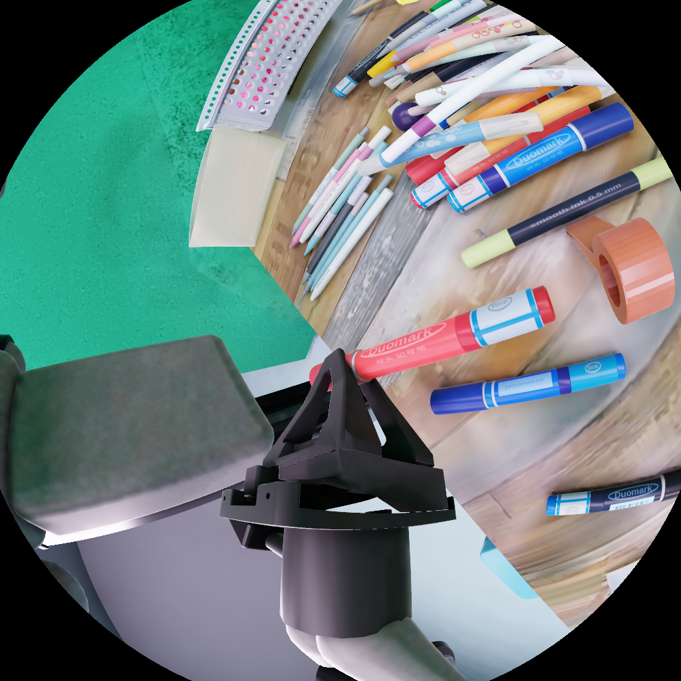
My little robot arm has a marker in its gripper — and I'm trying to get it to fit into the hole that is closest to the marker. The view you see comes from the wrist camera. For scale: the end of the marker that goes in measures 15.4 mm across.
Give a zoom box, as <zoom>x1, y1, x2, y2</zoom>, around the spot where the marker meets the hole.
<zoom>400, 160, 640, 400</zoom>
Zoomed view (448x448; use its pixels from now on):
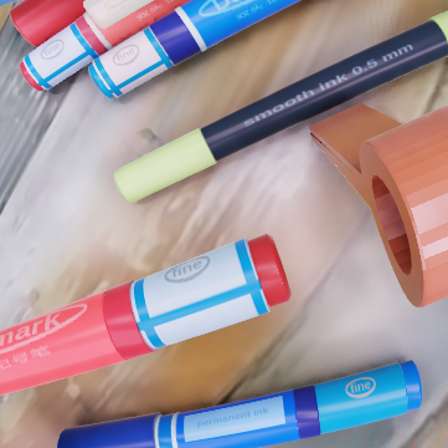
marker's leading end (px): [282, 265]
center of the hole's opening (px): [392, 224]
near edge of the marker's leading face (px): [282, 265]
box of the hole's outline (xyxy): [372, 175, 411, 274]
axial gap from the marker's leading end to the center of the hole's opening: 2.69 cm
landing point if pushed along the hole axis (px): [394, 220]
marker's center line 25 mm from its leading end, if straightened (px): [177, 303]
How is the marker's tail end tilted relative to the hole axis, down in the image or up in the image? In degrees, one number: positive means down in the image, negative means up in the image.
0
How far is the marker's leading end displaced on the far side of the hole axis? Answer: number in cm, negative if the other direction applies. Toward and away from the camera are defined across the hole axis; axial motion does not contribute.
-0.37
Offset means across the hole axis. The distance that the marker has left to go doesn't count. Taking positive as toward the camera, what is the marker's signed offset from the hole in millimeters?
+3.7 mm
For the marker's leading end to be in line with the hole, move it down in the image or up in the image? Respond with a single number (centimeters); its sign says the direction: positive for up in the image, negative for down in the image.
-0.05
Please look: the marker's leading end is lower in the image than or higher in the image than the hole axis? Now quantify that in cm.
0.05 cm higher
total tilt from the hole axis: 0°
